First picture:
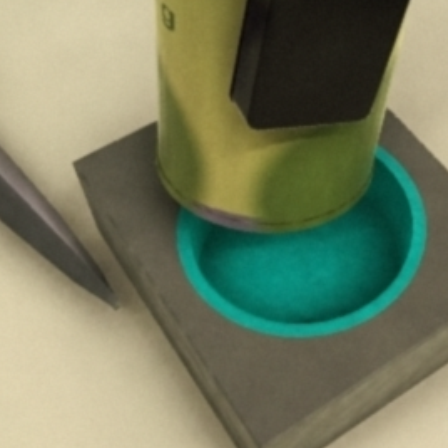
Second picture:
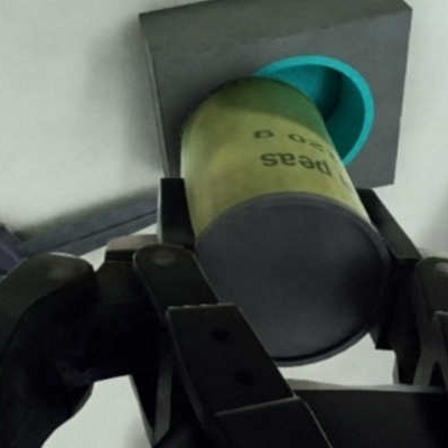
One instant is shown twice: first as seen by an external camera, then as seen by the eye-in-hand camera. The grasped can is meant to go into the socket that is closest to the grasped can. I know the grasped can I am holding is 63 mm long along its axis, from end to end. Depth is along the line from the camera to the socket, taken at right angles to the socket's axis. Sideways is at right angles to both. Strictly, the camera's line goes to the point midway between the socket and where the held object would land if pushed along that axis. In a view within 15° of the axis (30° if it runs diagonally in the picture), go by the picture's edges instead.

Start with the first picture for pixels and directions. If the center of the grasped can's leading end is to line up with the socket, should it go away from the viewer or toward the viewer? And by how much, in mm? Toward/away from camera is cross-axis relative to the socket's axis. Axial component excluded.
12 mm toward
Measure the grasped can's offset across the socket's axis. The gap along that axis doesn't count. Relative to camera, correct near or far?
Near
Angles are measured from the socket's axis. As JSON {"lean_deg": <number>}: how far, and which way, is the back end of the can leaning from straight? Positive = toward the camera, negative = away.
{"lean_deg": -13}
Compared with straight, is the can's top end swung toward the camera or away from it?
The top end is swung away from the camera.
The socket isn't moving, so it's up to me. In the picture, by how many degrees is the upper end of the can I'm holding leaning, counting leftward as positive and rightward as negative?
-5°
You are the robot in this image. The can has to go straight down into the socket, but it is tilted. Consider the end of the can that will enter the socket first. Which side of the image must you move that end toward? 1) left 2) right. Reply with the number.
2
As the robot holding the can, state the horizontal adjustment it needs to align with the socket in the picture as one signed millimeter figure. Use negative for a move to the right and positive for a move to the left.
-7 mm
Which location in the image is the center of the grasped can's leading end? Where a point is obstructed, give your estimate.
x=266, y=155
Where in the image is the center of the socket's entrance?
x=301, y=221
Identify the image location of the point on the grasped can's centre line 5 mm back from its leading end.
x=267, y=135
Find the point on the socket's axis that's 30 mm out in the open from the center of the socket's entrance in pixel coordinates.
x=306, y=123
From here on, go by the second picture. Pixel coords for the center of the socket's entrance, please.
x=294, y=129
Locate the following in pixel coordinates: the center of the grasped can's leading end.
x=252, y=146
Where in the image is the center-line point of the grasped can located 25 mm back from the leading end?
x=264, y=192
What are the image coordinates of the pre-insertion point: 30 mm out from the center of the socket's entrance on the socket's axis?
x=330, y=196
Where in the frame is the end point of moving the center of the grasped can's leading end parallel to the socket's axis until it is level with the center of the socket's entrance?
x=247, y=135
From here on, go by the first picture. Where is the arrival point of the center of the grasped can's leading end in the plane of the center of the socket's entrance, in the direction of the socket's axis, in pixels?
x=266, y=171
